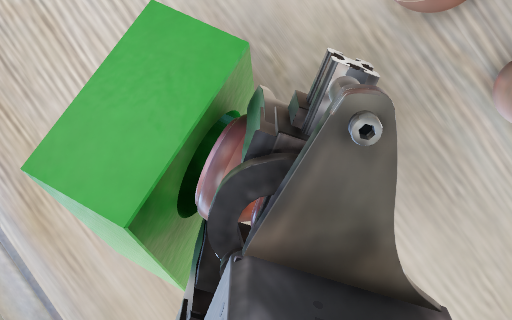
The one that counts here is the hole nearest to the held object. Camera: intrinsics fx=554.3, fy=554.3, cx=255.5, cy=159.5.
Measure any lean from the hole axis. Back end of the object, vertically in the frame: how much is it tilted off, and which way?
2°, up
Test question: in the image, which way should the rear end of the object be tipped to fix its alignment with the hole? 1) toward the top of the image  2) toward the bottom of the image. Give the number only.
2
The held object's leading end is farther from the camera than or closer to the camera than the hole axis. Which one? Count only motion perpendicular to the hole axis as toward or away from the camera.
Closer
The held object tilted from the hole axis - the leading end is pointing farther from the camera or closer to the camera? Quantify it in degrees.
4° closer
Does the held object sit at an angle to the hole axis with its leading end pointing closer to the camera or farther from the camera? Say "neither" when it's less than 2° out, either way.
Closer
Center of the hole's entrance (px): (211, 164)
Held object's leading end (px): (218, 161)
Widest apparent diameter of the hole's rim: 120 px
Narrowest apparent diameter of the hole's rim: 37 px
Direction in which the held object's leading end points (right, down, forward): [-0.89, -0.42, 0.16]
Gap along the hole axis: 3.2 mm
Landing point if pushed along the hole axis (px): (209, 157)
